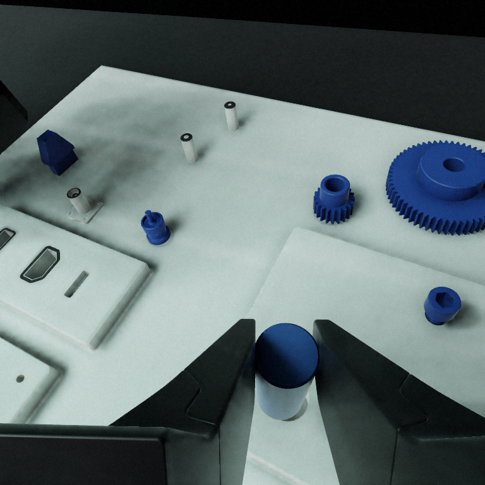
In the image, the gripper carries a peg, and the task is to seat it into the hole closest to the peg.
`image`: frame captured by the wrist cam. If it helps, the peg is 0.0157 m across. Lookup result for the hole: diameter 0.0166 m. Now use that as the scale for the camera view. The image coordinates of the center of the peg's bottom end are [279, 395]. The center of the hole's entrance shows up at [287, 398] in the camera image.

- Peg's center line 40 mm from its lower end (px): [285, 364]
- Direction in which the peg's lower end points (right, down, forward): [0.05, 0.52, 0.85]
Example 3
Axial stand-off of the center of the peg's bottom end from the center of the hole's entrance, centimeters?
Hard to tell from nearly end-on: about 1.60 to 3.40 cm. A look from the side would settle it.
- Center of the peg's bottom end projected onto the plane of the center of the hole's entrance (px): [283, 412]
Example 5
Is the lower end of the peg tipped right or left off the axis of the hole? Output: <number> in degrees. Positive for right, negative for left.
-4
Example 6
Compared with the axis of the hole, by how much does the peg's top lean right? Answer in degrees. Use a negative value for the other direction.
4
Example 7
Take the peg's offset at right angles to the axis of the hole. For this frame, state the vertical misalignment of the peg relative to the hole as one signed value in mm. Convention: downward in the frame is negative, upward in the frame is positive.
-5.4 mm
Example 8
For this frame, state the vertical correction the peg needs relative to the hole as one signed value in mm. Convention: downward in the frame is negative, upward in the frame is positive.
+5.4 mm
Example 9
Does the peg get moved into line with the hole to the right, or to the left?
right
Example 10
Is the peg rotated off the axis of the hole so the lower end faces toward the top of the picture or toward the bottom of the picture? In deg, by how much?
Up, 4 degrees
